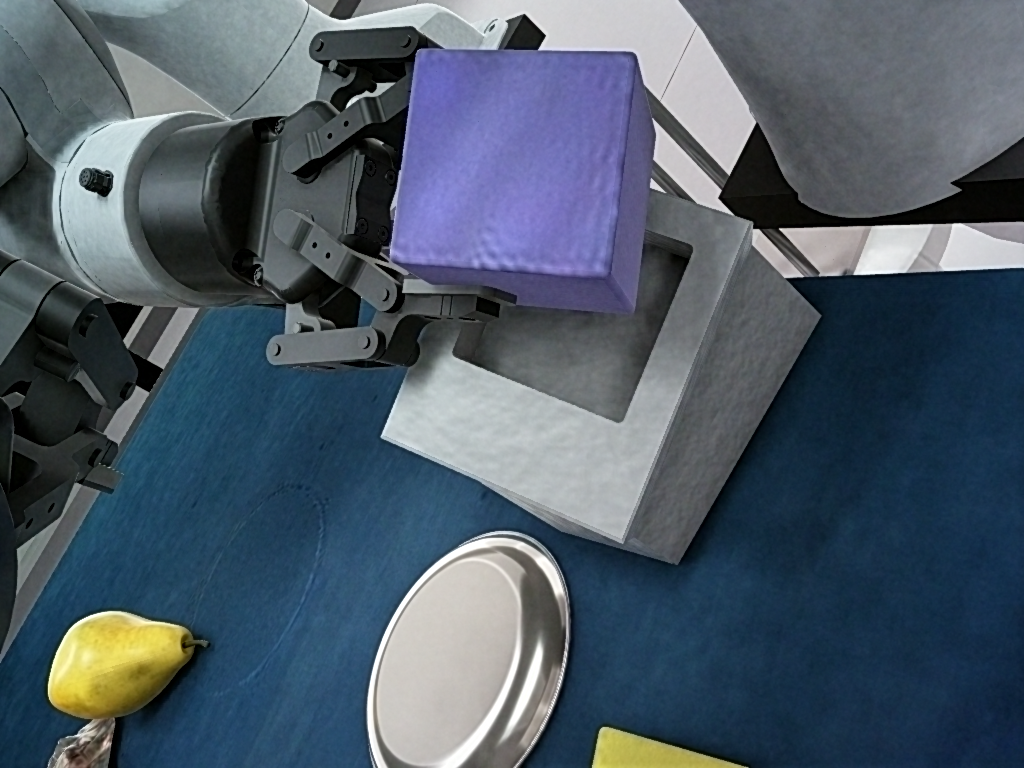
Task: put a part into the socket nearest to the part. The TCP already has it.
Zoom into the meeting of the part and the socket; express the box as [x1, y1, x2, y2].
[320, 0, 930, 610]
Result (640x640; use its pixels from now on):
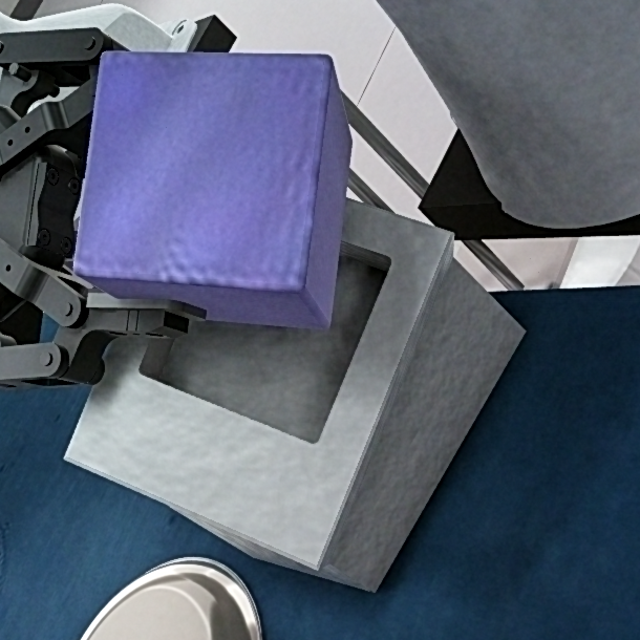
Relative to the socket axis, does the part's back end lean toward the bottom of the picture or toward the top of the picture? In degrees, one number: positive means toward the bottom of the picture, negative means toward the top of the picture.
+1
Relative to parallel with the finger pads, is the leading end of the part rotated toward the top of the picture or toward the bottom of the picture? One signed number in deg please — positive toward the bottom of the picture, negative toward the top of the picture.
-1
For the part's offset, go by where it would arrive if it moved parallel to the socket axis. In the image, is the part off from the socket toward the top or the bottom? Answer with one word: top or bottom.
top
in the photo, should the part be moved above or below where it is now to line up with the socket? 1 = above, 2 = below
2
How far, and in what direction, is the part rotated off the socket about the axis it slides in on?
15 degrees counterclockwise
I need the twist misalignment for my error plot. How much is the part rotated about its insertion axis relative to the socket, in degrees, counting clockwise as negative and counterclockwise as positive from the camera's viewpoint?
15°
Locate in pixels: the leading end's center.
(245, 228)
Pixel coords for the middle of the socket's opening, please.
(261, 317)
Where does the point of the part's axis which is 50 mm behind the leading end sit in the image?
(215, 188)
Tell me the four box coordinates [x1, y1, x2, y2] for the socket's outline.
[137, 194, 393, 446]
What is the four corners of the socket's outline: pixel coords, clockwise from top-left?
(208, 194), (393, 258), (317, 446), (137, 373)
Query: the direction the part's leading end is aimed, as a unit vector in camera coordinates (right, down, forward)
[0.23, 0.08, 0.97]
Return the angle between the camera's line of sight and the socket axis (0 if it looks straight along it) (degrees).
14°
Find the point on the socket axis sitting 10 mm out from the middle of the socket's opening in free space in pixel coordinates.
(256, 312)
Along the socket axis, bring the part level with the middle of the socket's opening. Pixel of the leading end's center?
(246, 229)
